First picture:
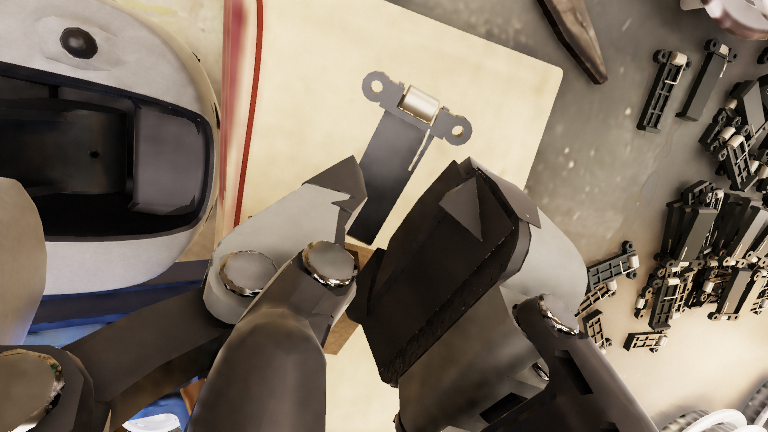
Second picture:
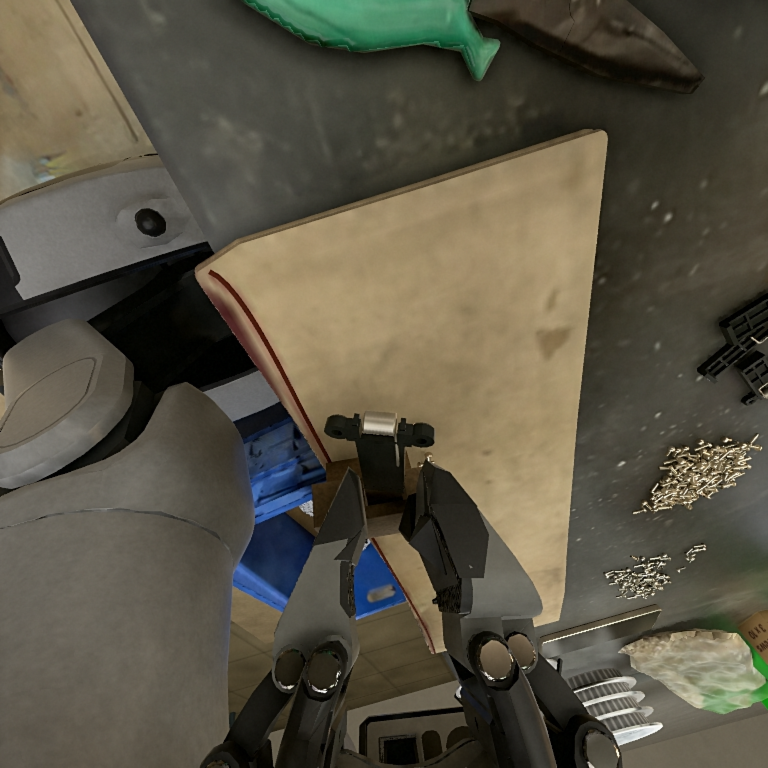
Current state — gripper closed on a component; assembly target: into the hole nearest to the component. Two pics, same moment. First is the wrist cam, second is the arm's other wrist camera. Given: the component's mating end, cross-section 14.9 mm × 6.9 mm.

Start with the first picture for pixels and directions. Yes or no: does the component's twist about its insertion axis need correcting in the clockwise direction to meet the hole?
No

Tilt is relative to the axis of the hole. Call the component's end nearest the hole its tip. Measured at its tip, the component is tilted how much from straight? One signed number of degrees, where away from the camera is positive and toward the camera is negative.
-5°

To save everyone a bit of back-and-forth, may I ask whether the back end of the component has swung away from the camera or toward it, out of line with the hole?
Away

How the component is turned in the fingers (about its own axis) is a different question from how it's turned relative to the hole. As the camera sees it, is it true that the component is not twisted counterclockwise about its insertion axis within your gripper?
Yes
